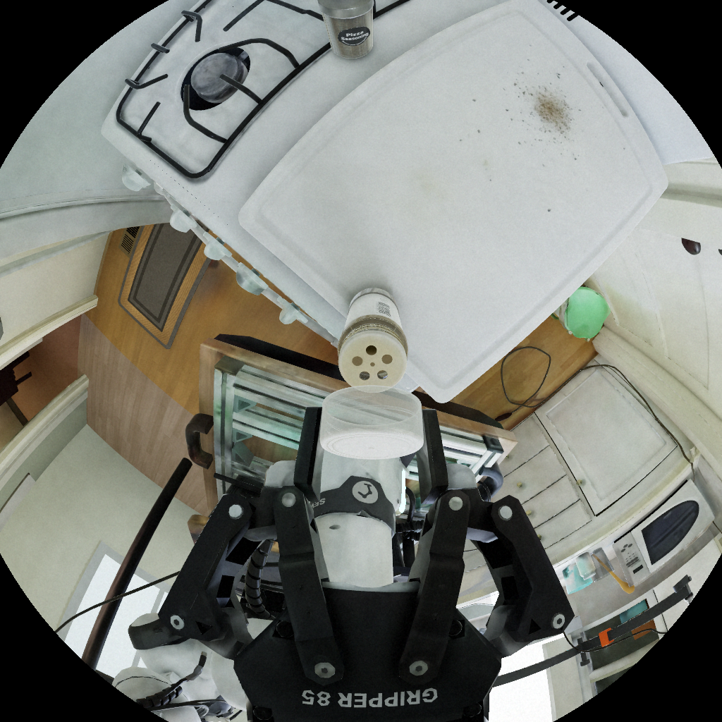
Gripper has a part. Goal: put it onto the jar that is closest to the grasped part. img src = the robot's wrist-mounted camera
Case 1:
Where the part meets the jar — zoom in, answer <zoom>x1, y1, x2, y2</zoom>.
<zoom>250, 310, 480, 540</zoom>
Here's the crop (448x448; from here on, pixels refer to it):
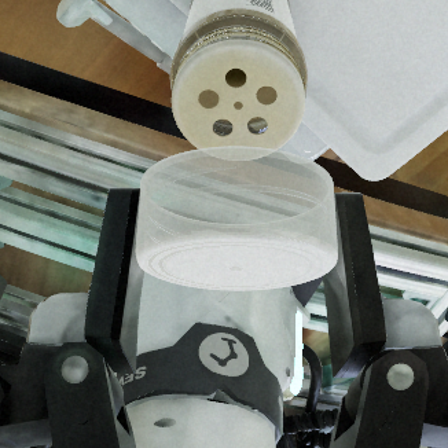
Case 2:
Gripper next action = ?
Tilt the part's back end 29.4 degrees toward the viewer, pivoting on its leading end. Then guide it straight on.
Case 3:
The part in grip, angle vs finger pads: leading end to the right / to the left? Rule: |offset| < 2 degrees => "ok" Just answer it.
ok
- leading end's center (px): (236, 191)
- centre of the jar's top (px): (238, 106)
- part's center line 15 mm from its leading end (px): (236, 254)
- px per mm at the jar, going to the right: 3.4
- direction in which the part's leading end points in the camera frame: [0.03, -0.84, 0.55]
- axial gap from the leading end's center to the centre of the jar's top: 41.3 mm
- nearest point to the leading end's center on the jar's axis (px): (237, 191)
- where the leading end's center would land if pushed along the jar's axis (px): (237, 106)
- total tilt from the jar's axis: 29.4 degrees
